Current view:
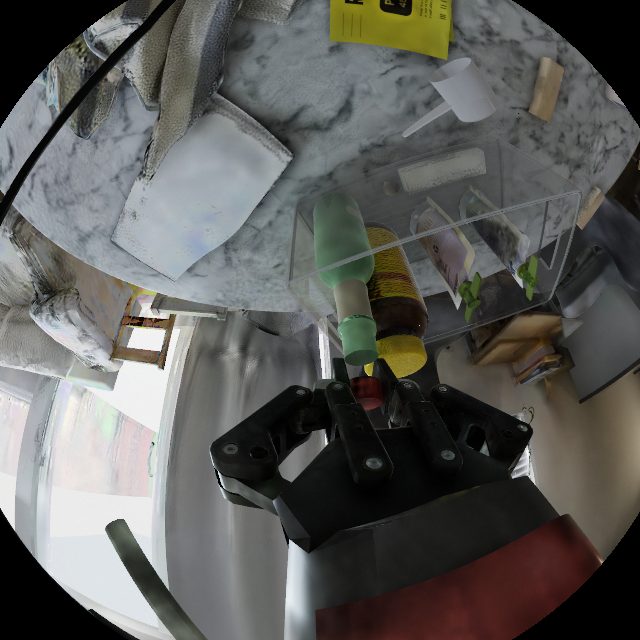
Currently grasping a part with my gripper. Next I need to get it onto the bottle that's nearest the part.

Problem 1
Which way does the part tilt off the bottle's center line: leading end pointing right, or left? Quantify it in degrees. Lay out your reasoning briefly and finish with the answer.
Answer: Leading end at (361, 384)
10 mm back along its center line: (362, 399)
If it were straight, that would be at (363, 400)
The difference has a component of 0.2 px left
At about 1.69 px/mm, that's 0.2 / 1.69 = 0.1 mm
Its back end leans asin(0.1 / 10) = 1° that way, so its leading end points right
Final answer: Right, 1°
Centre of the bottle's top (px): (361, 358)
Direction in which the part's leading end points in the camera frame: [-0.02, -0.76, 0.65]
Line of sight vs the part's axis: 64°
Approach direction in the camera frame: [-0.05, -0.80, 0.60]
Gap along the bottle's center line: 16.5 mm
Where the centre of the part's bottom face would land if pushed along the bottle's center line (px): (358, 361)
